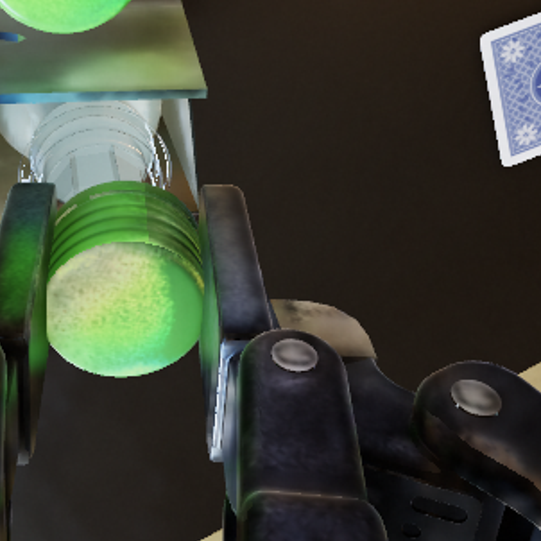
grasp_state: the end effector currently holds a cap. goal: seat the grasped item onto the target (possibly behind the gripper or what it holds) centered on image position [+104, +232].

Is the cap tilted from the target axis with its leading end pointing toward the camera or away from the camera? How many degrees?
Toward, 1.0°
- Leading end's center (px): [123, 246]
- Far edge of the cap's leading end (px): [134, 307]
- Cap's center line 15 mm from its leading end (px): [125, 303]
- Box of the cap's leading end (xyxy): [45, 178, 200, 308]
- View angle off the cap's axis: 34.5°
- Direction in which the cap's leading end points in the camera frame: [-0.09, -0.41, 0.91]
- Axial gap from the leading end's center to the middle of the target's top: 5 mm
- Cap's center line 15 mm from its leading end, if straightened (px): [133, 300]
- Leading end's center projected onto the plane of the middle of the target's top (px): [120, 230]
